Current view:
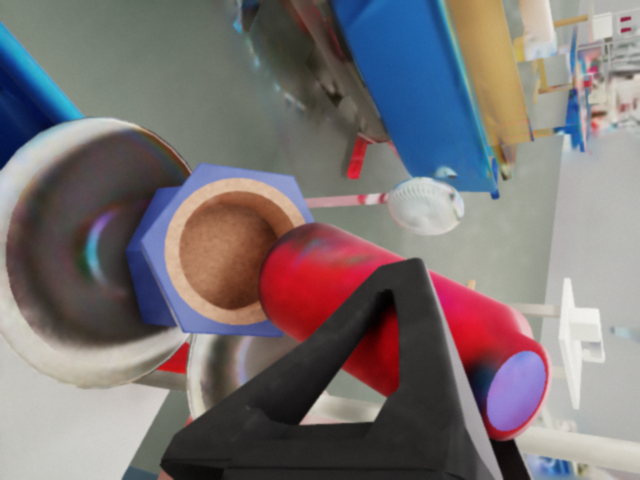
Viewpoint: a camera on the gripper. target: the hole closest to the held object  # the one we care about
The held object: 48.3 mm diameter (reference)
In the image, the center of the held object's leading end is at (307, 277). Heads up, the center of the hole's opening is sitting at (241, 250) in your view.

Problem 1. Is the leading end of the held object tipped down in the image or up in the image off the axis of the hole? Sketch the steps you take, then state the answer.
Leading end at (307, 277)
50 mm back along its center line: (377, 315)
If it were straight, that would be at (351, 271)
The difference has a component of 43.3 px down in the image
At about 3.02 px/mm, that's 43.3 / 3.02 = 14.3 mm
Its tail end leans asin(14.3 / 50) = 17° that way, so its leading end points up in the image
Final answer: Up
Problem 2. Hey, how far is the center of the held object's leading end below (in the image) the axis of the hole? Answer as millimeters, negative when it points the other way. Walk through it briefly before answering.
Leading end at (307, 277), hole at (241, 250)
Gap along the axis ≈ 11.0 mm
Pushed straight in, it lands at (300, 278)
Its miss has a component of 27.0 px down in the image
Scale that way ≈ 2.3 px/mm
Offset = 27.0 / 2.3 = 11.7 mm
Final answer: 11.7
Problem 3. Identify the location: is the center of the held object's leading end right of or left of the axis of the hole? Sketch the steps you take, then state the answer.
Leading end at (307, 277), hole at (241, 250)
Gap along the axis ≈ 11.0 mm
Pushed straight in, it lands at (300, 278)
Its miss has a component of 59.4 px right
Scale that way ≈ 2.26 px/mm
Offset = 59.4 / 2.26 = 26.3 mm
Final answer: Right
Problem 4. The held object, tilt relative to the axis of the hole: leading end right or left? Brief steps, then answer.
Leading end at (307, 277)
50 mm back along its center line: (377, 315)
If it were straight, that would be at (351, 271)
The difference has a component of 29.1 px right
At about 2.77 px/mm, that's 29.1 / 2.77 = 10.5 mm
Its tail end leans asin(10.5 / 50) = 12° that way, so its leading end points left
Final answer: Left
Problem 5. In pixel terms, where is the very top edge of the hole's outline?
(242, 190)
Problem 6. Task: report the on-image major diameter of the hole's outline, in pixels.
121 px
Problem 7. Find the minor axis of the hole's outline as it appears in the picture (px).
119 px
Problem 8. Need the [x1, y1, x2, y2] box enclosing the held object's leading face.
[256, 223, 354, 330]
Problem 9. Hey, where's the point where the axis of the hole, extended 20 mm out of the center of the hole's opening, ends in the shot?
(250, 245)
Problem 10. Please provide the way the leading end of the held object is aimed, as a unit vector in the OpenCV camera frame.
[-0.49, -0.19, 0.85]
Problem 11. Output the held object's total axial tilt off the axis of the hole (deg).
21°
